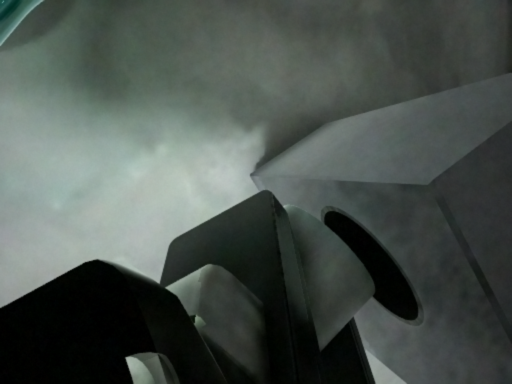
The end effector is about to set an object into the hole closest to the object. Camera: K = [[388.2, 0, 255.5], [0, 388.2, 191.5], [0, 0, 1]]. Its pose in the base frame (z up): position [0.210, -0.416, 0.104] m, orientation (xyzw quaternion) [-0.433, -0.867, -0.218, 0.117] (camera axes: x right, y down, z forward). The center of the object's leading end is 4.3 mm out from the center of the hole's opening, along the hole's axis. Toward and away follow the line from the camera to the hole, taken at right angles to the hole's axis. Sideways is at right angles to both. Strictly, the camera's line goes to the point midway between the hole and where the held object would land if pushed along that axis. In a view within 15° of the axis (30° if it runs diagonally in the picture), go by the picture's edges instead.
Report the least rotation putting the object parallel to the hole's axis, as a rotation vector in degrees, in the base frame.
[2, 5, -6]

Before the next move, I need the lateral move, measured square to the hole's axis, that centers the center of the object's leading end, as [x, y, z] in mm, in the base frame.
[1.8, 4.7, 4.2]

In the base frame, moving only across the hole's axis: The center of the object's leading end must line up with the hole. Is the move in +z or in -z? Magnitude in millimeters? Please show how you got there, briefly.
Move down in the image ≈ 6.6 mm, along [0.27, 0.69, 0.67]
Move away from the camera ≈ 0.3 mm, along [0.25, 0.63, -0.74]
z: 6.6 × 0.67 + 0.3 × -0.74 = 4.2 mm
Final answer: +z, 4.2 mm

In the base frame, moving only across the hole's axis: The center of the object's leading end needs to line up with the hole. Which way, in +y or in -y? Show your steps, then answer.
Move down in the image ≈ 6.6 mm, along [0.27, 0.69, 0.67]
Move away from the camera ≈ 0.3 mm, along [0.25, 0.63, -0.74]
y: 6.6 × 0.69 + 0.3 × 0.63 = 4.7 mm
Final answer: +y

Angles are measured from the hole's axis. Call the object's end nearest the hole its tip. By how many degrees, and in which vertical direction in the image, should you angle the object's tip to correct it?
8° down

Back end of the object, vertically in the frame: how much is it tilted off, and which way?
8°, down

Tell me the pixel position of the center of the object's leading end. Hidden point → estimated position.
(326, 249)

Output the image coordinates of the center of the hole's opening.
(366, 264)

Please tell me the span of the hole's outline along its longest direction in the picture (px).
138 px

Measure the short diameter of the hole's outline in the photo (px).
40 px

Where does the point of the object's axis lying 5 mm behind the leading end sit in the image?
(308, 268)

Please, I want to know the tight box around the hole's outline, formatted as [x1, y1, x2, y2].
[324, 211, 418, 320]

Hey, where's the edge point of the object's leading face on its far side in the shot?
(317, 259)

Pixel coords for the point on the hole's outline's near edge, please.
(387, 253)

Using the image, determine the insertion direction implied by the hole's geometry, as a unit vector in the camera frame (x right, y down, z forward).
[0.81, -0.55, 0.19]

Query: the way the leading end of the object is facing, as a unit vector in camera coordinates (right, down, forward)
[0.72, -0.65, 0.23]

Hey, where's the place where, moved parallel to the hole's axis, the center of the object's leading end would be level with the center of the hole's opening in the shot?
(344, 236)
